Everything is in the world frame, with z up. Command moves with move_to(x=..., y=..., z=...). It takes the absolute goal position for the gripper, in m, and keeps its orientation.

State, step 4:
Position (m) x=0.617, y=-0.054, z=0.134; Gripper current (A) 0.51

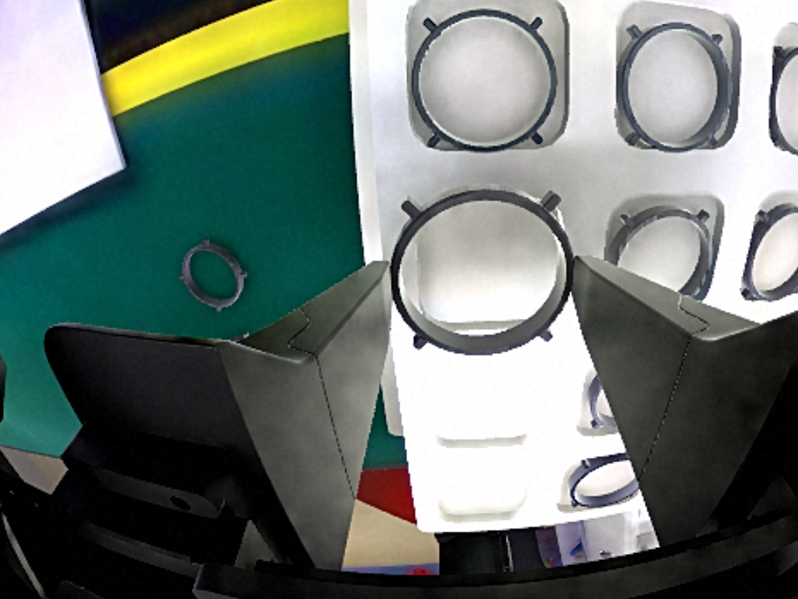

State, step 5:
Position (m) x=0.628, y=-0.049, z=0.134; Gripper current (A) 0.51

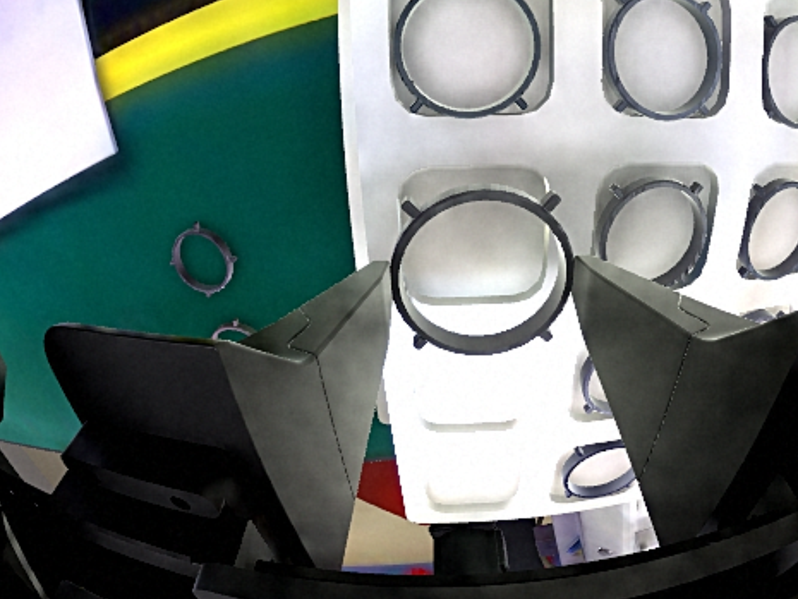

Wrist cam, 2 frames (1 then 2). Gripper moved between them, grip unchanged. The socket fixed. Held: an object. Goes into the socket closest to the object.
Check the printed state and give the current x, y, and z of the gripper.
x=0.628, y=-0.049, z=0.134

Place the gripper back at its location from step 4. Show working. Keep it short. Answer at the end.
Now at x=0.628, y=-0.049, z=0.134
Move by x=-0.011, y=-0.005, z=0.000
x: 0.628 - 0.011 = 0.617
y: -0.049 - 0.005 = -0.054
z: 0.134 + 0.000 = 0.134
So: move_to(x=0.617, y=-0.054, z=0.134)
